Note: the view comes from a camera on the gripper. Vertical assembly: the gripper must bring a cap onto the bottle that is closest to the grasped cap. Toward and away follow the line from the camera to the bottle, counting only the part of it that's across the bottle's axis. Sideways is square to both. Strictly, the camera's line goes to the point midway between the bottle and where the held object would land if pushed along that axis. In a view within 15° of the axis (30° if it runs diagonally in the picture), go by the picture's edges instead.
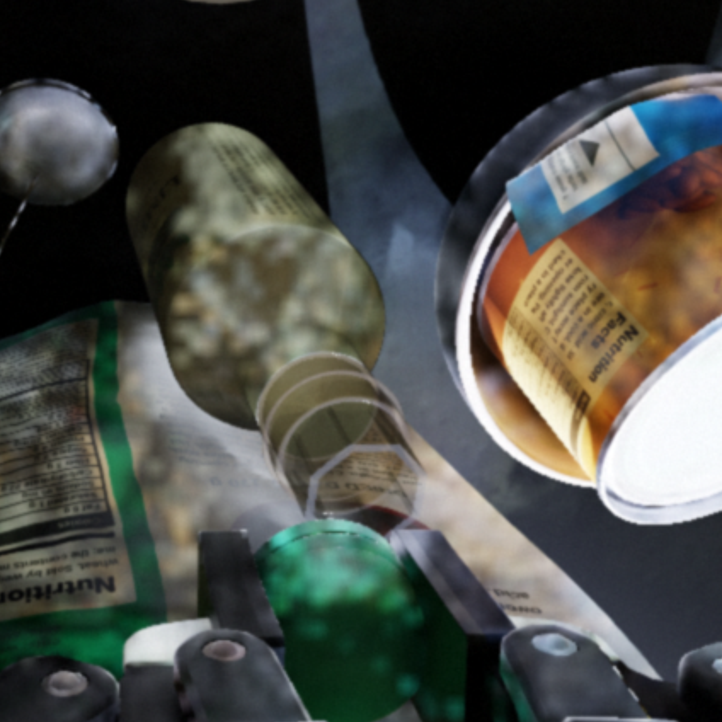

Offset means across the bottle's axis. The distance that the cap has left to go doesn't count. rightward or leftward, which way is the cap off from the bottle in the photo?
leftward

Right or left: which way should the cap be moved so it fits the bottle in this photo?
right

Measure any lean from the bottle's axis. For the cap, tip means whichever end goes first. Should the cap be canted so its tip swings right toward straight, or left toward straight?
Left

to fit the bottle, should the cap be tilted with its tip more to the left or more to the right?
left

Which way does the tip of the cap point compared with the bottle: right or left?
Right

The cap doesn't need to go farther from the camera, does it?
No, it doesn't.

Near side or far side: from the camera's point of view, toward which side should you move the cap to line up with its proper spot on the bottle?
Near side

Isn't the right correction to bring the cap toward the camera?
Yes
